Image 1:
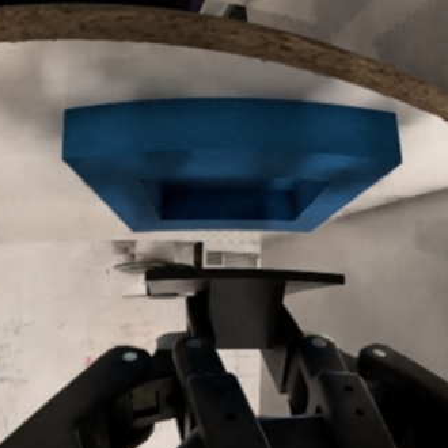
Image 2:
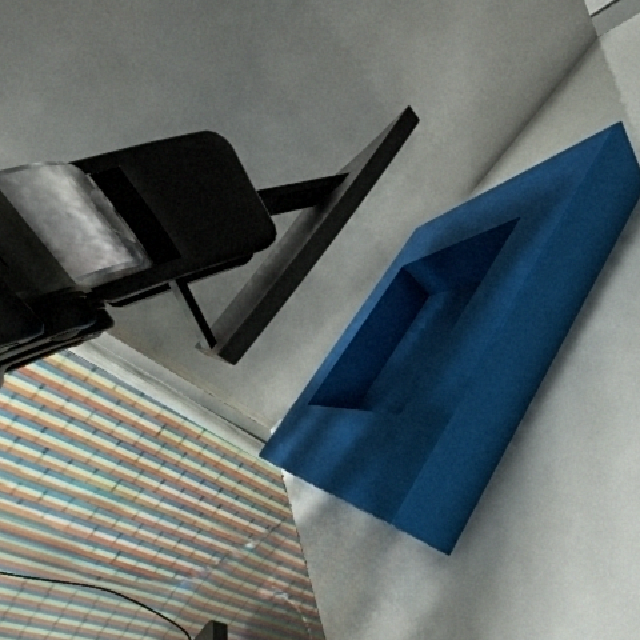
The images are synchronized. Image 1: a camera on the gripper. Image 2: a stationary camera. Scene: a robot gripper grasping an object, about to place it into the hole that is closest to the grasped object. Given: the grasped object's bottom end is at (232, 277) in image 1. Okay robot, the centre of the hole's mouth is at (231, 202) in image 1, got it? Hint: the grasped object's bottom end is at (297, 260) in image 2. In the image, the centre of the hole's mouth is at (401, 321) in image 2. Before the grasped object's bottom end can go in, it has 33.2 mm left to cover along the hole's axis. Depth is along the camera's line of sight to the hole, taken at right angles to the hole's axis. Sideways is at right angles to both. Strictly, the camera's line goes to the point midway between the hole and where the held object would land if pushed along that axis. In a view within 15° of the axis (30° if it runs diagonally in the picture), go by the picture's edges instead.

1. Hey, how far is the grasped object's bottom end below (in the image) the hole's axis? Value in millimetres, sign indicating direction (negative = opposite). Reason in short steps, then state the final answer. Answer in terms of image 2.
Leading end at (297, 260), hole at (401, 321)
Gap along the axis ≈ 33.2 mm
Pushed straight in, it lands at (388, 343)
Its miss has a component of 24.9 px toward the bottom of the picture
Scale that way ≈ 3.1 px/mm
Offset = 24.9 / 3.1 = 8.0 mm
So: 8.0
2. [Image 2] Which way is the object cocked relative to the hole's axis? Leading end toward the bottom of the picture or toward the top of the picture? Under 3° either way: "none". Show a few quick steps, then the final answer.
Leading end at (297, 260)
10 mm back along its center line: (262, 230)
If it were straight, that would be at (263, 229)
The difference has a component of 0.6 px toward the bottom of the picture
At about 3.91 px/mm, that's 0.6 / 3.91 = 0.2 mm
Its rear end leans asin(0.2 / 10) = 1° that way, so its leading end points toward the top of the picture
So: none
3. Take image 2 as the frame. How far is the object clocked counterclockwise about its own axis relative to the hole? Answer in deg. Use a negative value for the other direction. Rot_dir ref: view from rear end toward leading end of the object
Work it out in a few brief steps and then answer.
Across its leading end, its midline runs from (220, 361) to (367, 169)
Matched to the hole, that would run from (222, 361) to (362, 173)
So it's rolled about 6° clockwise
So: -6
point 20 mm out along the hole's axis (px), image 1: (232, 247)
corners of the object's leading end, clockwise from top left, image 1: (144, 266), (345, 271), (287, 285), (150, 284)
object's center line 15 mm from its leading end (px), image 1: (232, 315)
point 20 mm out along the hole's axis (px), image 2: (353, 274)
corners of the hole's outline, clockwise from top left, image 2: (402, 265), (521, 216), (400, 414), (307, 404)
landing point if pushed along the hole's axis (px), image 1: (230, 196)
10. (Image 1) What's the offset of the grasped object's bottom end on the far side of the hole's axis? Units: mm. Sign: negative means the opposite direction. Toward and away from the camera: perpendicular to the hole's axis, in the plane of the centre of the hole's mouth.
-9.3
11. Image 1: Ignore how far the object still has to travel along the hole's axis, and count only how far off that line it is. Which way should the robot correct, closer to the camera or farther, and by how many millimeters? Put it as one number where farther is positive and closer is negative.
+9.3 mm
